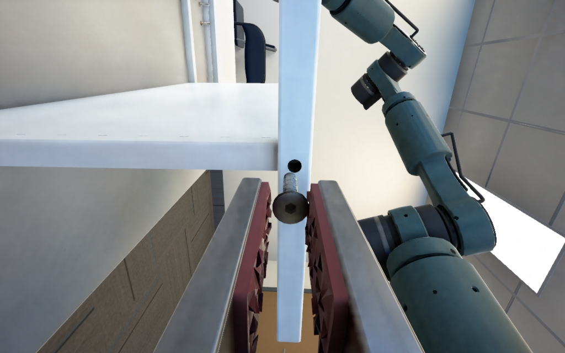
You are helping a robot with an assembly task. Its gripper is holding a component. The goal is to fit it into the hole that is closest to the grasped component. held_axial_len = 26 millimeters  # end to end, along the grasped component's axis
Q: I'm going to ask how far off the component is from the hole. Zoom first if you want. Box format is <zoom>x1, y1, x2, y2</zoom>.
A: <zoom>230, 150, 350, 270</zoom>
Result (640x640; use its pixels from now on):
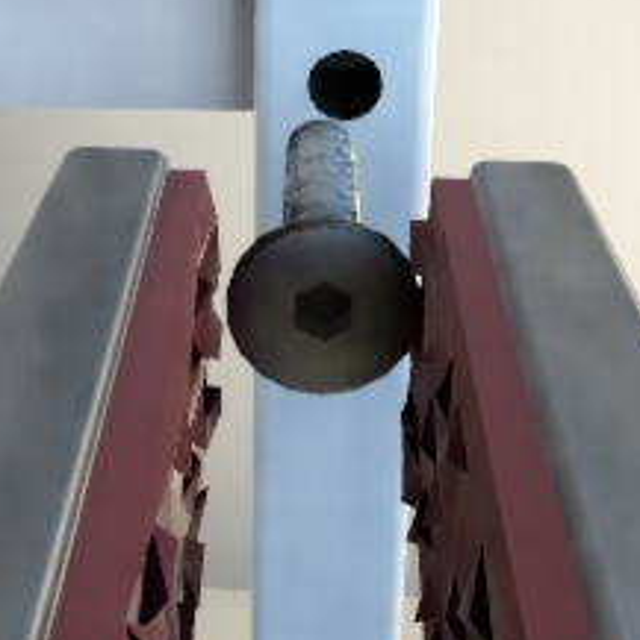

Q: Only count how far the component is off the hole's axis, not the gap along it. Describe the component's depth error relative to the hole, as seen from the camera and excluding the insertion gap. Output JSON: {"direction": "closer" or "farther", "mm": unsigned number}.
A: {"direction": "closer", "mm": 2.9}

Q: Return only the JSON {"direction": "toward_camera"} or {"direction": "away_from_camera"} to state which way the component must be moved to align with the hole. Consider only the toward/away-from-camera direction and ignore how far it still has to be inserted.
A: {"direction": "away_from_camera"}

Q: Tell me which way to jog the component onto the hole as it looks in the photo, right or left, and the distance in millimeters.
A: Right, 1.9 millimeters

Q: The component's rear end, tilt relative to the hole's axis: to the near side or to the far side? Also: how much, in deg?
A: near side, 4.0°
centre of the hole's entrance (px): x=344, y=85
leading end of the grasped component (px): x=320, y=148
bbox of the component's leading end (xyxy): [286, 116, 353, 180]
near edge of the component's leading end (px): x=319, y=116
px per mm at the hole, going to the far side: 11.0
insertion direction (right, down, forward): [0.03, -0.39, 0.92]
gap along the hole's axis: 20.0 mm
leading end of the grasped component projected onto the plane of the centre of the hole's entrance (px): x=321, y=54
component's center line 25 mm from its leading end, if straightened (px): x=317, y=333
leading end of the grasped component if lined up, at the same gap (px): x=347, y=185
